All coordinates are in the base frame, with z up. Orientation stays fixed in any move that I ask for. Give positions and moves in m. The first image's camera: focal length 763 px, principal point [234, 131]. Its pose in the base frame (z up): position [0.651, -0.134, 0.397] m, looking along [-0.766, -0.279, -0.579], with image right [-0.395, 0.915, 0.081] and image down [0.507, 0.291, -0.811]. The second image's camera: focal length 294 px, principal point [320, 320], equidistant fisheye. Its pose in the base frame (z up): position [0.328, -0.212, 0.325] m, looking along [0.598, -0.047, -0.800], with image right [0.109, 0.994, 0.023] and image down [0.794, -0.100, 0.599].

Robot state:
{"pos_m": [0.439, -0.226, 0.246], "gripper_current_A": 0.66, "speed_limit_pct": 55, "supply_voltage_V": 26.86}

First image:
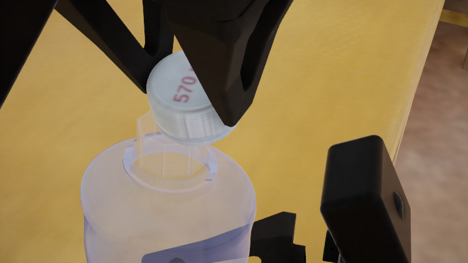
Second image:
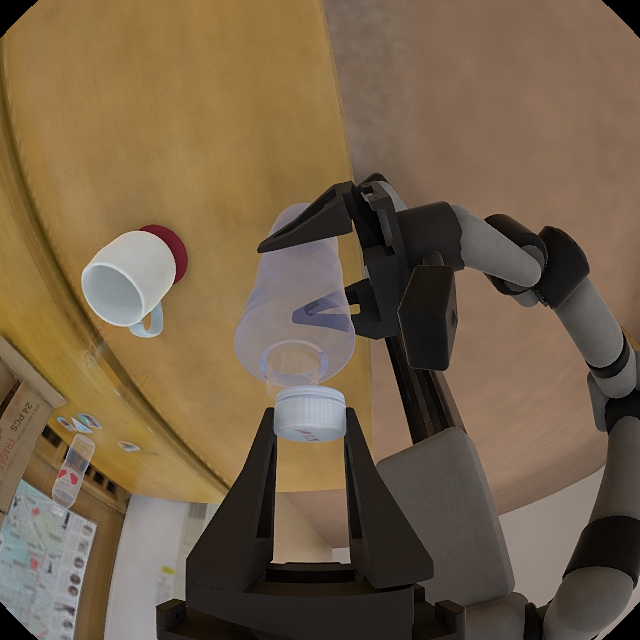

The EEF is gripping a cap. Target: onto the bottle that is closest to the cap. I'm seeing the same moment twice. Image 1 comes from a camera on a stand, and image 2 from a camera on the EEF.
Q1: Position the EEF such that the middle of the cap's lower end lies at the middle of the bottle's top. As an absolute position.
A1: [0.441, -0.235, 0.239]
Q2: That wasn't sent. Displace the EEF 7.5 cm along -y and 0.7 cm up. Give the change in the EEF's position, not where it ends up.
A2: [0.000, -0.075, 0.007]
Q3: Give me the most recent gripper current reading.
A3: 0.66 A
